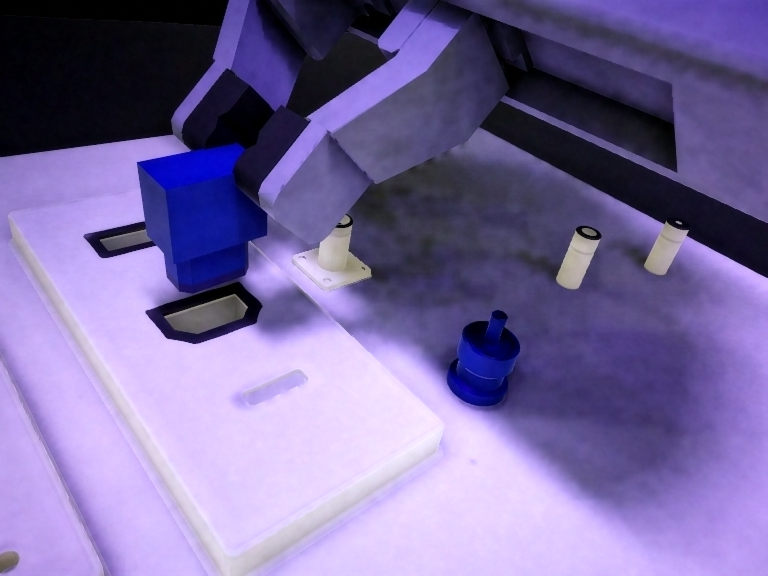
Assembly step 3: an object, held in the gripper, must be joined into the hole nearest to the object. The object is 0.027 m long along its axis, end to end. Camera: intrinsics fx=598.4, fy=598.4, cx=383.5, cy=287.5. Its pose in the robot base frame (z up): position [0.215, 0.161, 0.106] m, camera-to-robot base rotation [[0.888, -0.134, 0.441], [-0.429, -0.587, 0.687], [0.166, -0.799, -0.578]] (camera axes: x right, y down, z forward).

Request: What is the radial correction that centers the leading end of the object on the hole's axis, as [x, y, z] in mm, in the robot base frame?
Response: [-0.2, -0.1, 0.0]
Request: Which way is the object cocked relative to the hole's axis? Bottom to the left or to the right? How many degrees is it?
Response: 2.8 deg right
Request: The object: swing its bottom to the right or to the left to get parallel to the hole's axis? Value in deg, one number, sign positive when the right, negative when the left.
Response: -2.8
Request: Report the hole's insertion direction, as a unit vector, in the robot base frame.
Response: [0.00, 0.00, -1.00]
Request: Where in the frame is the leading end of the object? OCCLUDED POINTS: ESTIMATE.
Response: x=210, y=275
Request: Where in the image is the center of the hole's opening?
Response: x=210, y=313
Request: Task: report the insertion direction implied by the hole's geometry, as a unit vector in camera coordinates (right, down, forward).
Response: [-0.17, 0.80, 0.58]
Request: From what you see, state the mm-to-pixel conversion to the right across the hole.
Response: 4.5
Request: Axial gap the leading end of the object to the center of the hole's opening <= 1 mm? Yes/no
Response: No
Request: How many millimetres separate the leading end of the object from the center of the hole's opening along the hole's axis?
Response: 11 mm
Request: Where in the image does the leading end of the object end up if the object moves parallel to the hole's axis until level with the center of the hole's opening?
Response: x=210, y=313
